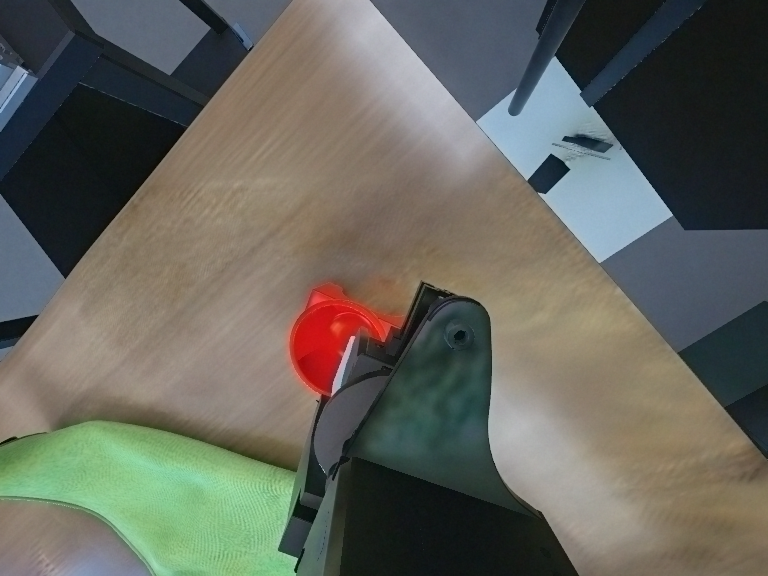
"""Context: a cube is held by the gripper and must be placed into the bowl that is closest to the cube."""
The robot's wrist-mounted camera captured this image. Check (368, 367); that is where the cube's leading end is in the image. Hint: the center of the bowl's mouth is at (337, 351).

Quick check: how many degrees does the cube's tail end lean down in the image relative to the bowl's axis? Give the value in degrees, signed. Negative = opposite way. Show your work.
Leading end at (368, 367)
10 mm back along its center line: (369, 378)
If it were straight, that would be at (362, 377)
The difference has a component of 1.0 px down in the image
At about 2.41 px/mm, that's 1.0 / 2.41 = 0.4 mm
Its tail end leans asin(0.4 / 10) = 2° that way, so its leading end points up in the image
=> 2
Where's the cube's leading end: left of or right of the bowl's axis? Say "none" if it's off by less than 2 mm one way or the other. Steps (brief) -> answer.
Leading end at (368, 367), bowl at (337, 351)
Gap along the axis ≈ 8.3 mm
Pushed straight in, it lands at (372, 361)
Its miss has a component of 35.1 px right
Scale that way ≈ 2.16 px/mm
Offset = 35.1 / 2.16 = 16.2 mm
=> Right
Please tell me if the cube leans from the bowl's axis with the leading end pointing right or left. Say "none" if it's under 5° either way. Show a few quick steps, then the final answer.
Leading end at (368, 367)
10 mm back along its center line: (369, 378)
If it were straight, that would be at (362, 377)
The difference has a component of 6.7 px right
At about 2.47 px/mm, that's 6.7 / 2.47 = 2.7 mm
Its tail end leans asin(2.7 / 10) = 16° that way, so its leading end points left
=> Left
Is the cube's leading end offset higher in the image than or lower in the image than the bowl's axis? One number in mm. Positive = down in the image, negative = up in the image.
3.5
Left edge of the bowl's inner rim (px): (293, 348)
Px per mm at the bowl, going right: 2.1
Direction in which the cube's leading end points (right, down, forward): [-0.09, -0.19, 0.98]
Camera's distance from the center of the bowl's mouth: 16.2 cm
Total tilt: 16°
